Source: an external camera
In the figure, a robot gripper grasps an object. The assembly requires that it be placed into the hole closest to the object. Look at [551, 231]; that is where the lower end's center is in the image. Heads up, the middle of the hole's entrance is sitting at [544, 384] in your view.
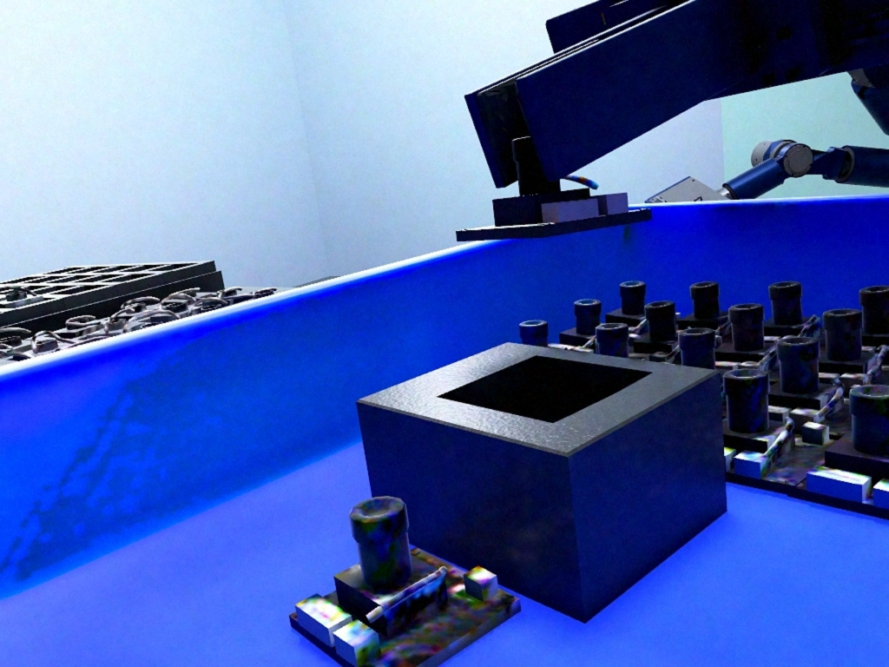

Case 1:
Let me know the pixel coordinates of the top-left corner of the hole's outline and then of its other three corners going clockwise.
[435, 396], [536, 355], [655, 372], [555, 423]
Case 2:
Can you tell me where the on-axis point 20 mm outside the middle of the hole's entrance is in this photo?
[536, 310]
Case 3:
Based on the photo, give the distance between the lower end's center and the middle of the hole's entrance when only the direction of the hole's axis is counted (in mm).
36.9 mm
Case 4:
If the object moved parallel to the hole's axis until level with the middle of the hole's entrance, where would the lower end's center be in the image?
[564, 359]
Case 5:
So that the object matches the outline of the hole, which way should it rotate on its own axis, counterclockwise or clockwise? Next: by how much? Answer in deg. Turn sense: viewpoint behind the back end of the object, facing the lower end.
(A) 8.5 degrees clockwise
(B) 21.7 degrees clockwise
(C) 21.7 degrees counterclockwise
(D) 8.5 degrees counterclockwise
D
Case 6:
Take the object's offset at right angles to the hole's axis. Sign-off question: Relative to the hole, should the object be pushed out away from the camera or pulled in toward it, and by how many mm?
In toward the camera, 21.2 mm
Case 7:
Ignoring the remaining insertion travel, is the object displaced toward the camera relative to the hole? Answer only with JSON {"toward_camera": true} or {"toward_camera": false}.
{"toward_camera": false}
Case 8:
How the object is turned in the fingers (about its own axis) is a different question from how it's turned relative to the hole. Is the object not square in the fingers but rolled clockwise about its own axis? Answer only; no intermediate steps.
yes
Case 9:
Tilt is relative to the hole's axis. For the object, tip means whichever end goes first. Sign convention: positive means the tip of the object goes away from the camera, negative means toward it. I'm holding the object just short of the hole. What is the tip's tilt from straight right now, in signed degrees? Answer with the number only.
-4.3
